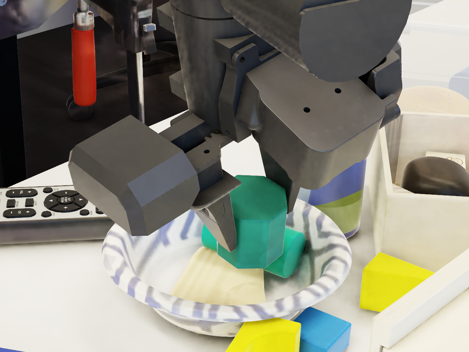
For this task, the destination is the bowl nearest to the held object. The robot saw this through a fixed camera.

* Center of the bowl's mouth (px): [228, 242]
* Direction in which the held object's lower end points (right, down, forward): [-0.03, 0.72, 0.69]
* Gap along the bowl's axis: 9 mm
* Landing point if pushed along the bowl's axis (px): [248, 258]
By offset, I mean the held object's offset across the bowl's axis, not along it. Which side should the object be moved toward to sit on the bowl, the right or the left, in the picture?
left
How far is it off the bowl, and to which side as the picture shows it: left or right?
12 mm to the right
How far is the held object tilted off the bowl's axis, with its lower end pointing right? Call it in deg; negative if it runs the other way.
-1
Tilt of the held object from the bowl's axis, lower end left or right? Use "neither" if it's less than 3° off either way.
neither
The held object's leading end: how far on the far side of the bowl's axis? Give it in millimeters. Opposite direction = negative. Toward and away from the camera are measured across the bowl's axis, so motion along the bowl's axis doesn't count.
-17
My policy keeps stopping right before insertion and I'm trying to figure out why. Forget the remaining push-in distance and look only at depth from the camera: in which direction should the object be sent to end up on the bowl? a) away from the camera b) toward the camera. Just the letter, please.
a
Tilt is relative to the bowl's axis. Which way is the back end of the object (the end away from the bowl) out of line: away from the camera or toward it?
Toward it
